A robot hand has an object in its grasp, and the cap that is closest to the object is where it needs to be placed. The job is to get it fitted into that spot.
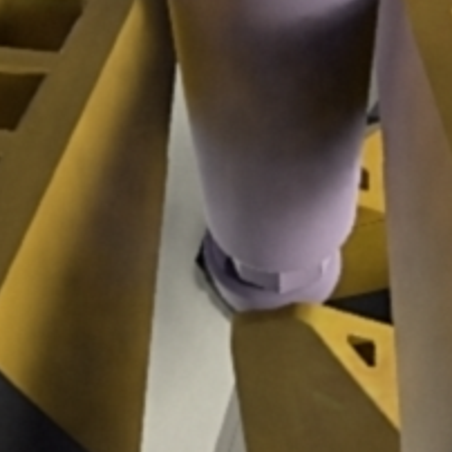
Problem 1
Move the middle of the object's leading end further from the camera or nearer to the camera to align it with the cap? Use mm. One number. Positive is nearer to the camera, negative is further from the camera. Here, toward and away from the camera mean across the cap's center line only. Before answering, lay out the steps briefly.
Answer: Leading end at [281, 246], cap at [268, 238]
Gap along the axis ≈ 1.8 mm
Pushed straight in, it lands at [282, 250]
Its miss has a component of 15.0 px nearer to the camera
Scale that way ≈ 5.33 px/mm
Offset = 15.0 / 5.33 = 2.8 mm
Answer: -2.8

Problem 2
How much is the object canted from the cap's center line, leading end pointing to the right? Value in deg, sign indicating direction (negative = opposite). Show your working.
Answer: Leading end at [281, 246]
50 mm back along its center line: [276, 72]
If it were straight, that would be at [231, 65]
The difference has a component of 40.9 px to the right
At about 8.78 px/mm, that's 40.9 / 8.78 = 4.7 mm
Its back end leans asin(4.7 / 50) = 5° that way, so its leading end points to the left
Answer: -5

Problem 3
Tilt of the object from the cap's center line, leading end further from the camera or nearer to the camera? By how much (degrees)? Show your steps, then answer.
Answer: Leading end at [281, 246]
50 mm back along its center line: [276, 72]
If it were straight, that would be at [231, 65]
The difference has a component of 16.7 px nearer to the camera
At about 6.78 px/mm, that's 16.7 / 6.78 = 2.5 mm
Its back end leans asin(2.5 / 50) = 3° that way, so its leading end points further from the camera
Answer: 3° further
